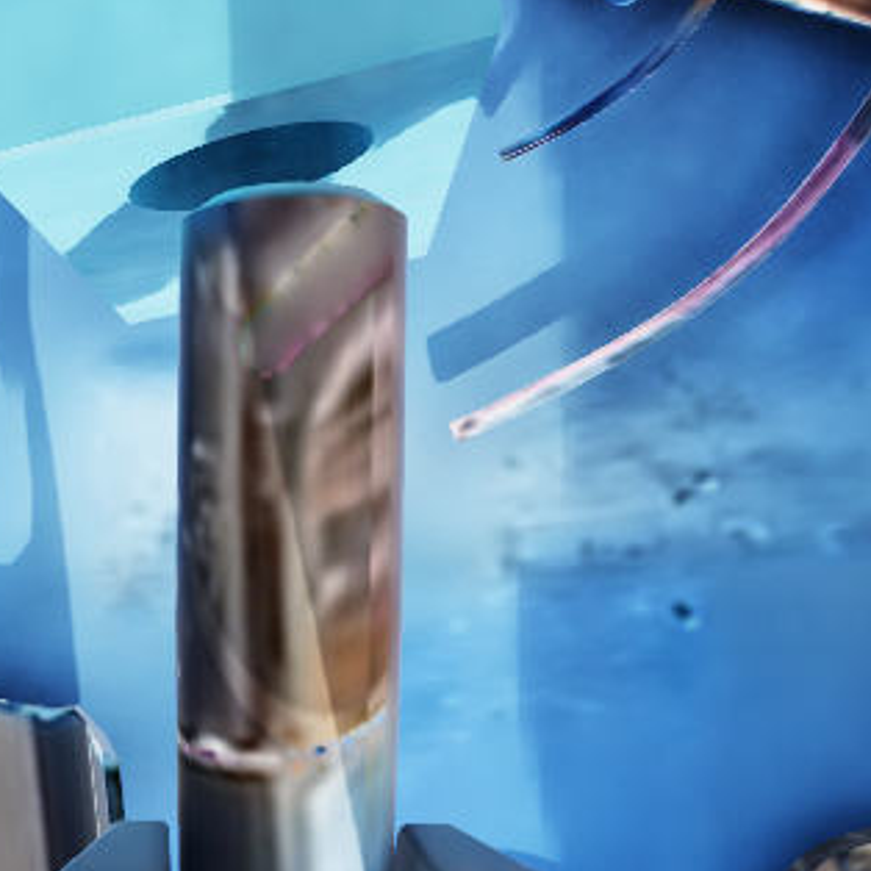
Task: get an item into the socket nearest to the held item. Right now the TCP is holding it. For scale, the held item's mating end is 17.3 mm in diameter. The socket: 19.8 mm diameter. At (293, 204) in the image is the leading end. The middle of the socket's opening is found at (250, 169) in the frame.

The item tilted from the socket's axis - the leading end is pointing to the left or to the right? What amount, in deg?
12° right

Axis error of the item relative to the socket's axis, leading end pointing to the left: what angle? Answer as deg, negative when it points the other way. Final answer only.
-12

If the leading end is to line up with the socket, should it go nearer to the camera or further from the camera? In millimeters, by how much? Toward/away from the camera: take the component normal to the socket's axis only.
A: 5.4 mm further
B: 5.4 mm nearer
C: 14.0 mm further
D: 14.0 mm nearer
A
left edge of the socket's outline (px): (129, 199)
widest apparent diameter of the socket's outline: 253 px
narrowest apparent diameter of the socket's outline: 68 px
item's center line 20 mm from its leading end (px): (289, 470)
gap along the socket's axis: 4.7 mm
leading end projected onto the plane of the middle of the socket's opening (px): (280, 141)
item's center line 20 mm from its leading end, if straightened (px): (343, 464)
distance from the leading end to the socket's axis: 6.0 mm
